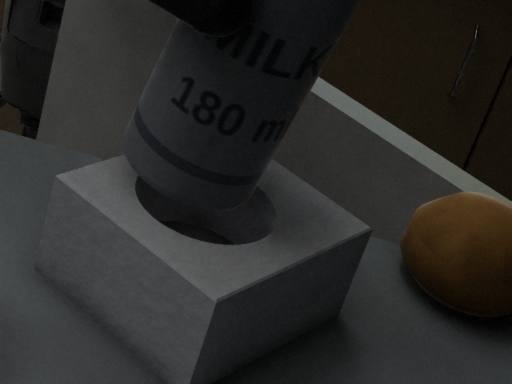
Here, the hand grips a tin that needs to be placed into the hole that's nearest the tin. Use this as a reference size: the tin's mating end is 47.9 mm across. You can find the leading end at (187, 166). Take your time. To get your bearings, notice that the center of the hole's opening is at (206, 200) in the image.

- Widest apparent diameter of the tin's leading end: 139 px
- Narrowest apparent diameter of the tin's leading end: 71 px
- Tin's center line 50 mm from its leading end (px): (249, 45)
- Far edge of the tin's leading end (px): (197, 133)
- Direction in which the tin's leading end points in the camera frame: [-0.42, 0.75, 0.51]
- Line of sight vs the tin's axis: 59°
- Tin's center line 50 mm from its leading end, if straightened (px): (225, 35)
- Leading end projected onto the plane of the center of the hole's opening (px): (183, 176)

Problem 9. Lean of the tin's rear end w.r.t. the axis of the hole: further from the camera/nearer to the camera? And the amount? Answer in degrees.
Nearer, 1°

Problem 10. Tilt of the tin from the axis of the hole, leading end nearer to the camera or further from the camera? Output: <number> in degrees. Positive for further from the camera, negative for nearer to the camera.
1

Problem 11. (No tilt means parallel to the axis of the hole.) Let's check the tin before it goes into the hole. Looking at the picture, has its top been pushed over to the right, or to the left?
Right

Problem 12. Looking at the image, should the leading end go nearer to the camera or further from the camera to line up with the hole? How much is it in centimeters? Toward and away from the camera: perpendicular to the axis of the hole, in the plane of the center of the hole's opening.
Nearer, 1.07 cm

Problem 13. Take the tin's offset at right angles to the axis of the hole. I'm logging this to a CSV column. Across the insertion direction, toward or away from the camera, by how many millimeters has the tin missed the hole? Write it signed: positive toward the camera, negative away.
-10.7

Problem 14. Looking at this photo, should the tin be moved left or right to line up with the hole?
It should be moved right.

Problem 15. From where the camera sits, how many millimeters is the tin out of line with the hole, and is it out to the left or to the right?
9.7 mm, to the left
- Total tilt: 9°
